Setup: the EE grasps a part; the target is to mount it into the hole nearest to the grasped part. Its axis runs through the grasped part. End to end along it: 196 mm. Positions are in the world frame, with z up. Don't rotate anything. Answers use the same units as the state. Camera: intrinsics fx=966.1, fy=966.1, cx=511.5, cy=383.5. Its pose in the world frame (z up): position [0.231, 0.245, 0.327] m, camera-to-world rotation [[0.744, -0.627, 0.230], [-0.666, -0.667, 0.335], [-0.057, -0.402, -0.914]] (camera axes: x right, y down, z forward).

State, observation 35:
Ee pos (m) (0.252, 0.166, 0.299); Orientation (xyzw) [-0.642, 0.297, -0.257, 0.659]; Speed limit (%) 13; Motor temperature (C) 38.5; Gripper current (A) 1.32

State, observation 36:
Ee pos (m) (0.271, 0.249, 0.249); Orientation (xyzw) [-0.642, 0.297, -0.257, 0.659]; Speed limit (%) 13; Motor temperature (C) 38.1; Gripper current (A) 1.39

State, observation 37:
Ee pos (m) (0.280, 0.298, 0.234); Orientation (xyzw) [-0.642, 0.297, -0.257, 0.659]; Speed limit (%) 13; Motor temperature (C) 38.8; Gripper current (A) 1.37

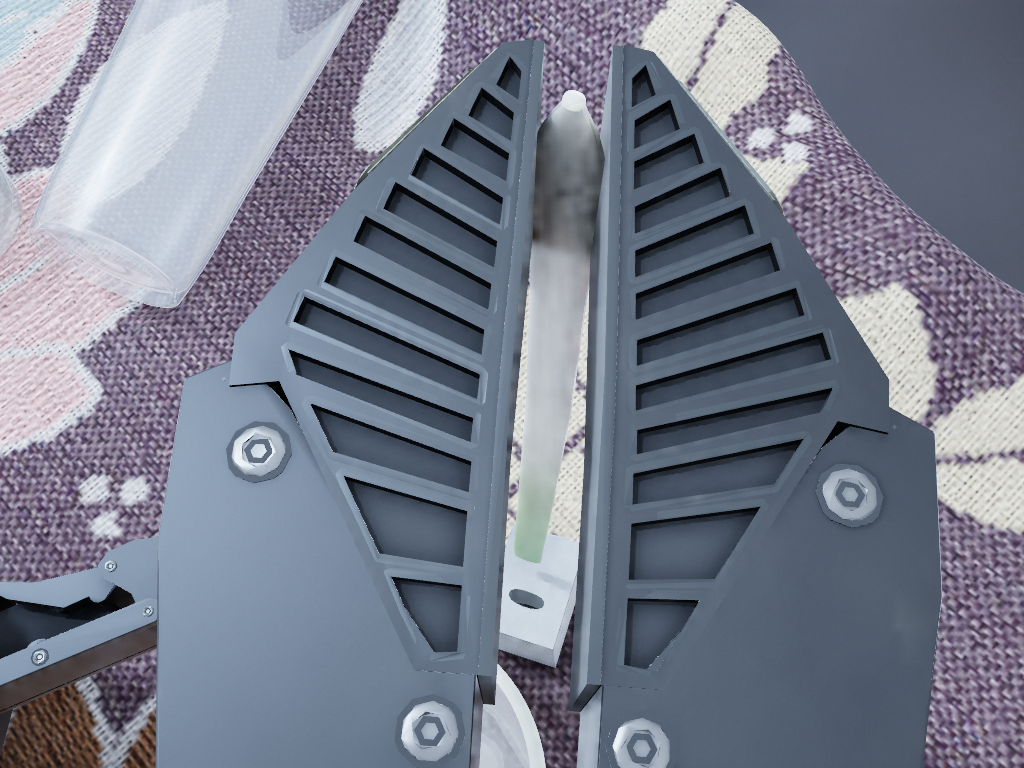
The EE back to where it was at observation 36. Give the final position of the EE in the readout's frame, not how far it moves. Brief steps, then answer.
Now at (0.280, 0.298, 0.234)
Move by (-0.009, -0.049, 0.015)
x: 0.280 - 0.009 = 0.271
y: 0.298 - 0.049 = 0.249
z: 0.234 + 0.015 = 0.249
Final answer: (0.271, 0.249, 0.249)
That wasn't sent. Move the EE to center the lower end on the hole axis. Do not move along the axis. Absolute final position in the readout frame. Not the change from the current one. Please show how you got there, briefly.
Now at (0.280, 0.298, 0.234)
Move by (-0.007, -0.006, 0.000)
x: 0.280 - 0.007 = 0.273
y: 0.298 - 0.006 = 0.292
z: 0.234 + 0.000 = 0.234
Final answer: (0.273, 0.292, 0.234)
